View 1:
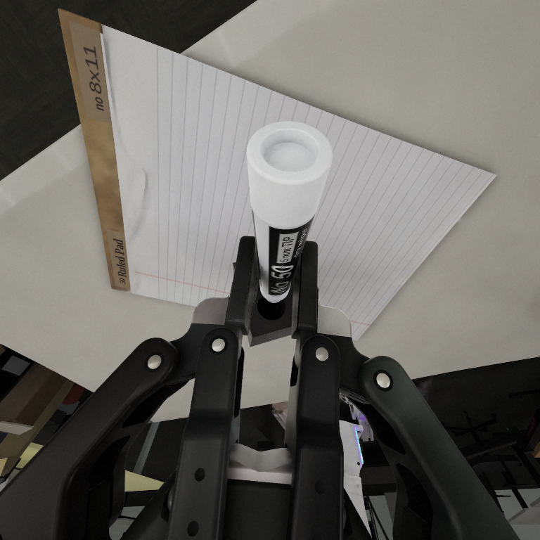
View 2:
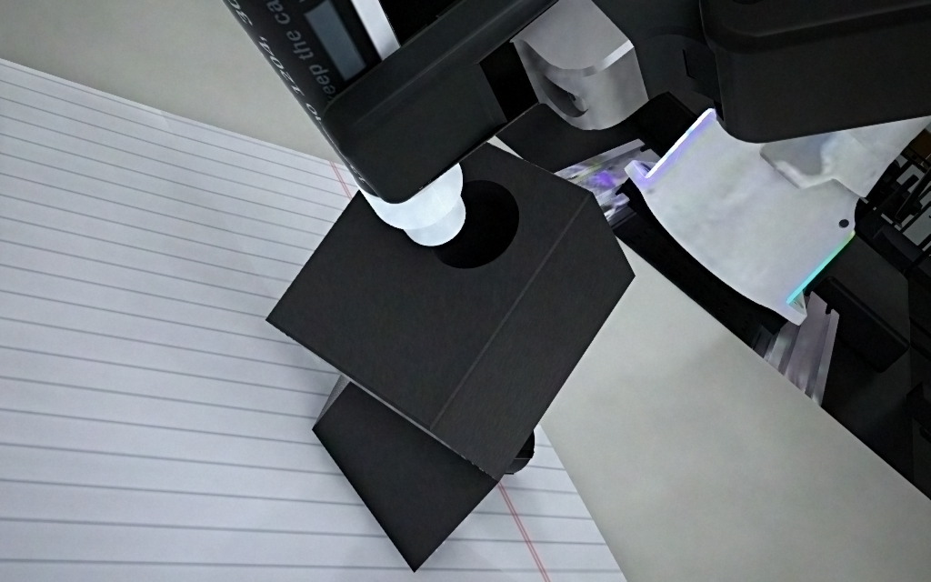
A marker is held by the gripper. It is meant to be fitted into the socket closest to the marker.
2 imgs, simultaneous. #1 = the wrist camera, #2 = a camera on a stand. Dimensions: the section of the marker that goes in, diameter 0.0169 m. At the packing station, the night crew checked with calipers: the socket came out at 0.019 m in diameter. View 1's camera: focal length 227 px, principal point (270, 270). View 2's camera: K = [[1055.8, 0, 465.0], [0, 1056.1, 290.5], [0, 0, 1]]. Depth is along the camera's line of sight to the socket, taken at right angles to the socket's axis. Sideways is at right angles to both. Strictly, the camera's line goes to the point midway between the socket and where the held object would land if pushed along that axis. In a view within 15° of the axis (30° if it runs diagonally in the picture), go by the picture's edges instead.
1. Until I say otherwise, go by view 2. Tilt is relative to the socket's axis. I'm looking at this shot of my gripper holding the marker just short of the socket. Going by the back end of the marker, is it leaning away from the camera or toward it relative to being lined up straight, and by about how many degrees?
Toward the camera, 6°
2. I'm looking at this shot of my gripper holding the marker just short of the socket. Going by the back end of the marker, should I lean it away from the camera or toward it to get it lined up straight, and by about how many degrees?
Away from the camera, 6°
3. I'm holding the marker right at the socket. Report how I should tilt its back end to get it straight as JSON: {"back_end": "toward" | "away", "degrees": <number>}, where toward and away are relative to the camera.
{"back_end": "away", "degrees": 6}
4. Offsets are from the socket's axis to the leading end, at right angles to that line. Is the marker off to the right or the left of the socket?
It's off to the left.
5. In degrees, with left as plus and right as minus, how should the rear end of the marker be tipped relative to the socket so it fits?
+4°
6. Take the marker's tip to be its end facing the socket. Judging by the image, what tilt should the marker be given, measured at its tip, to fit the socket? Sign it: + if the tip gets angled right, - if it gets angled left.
4°
